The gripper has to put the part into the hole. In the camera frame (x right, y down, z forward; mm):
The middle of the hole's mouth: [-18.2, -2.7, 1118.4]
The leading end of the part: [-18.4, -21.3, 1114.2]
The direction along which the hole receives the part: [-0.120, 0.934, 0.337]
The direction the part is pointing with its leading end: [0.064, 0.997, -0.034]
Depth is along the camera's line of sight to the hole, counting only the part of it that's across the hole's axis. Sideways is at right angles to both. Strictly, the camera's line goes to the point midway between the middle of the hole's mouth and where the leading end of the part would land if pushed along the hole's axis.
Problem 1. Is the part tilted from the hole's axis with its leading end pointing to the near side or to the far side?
near side
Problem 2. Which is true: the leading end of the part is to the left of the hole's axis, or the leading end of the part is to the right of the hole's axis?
left
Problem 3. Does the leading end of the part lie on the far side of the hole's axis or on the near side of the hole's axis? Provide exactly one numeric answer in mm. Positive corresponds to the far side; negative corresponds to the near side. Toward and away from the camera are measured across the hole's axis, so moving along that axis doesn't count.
2.3
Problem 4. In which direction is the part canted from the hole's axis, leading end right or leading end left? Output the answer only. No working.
right
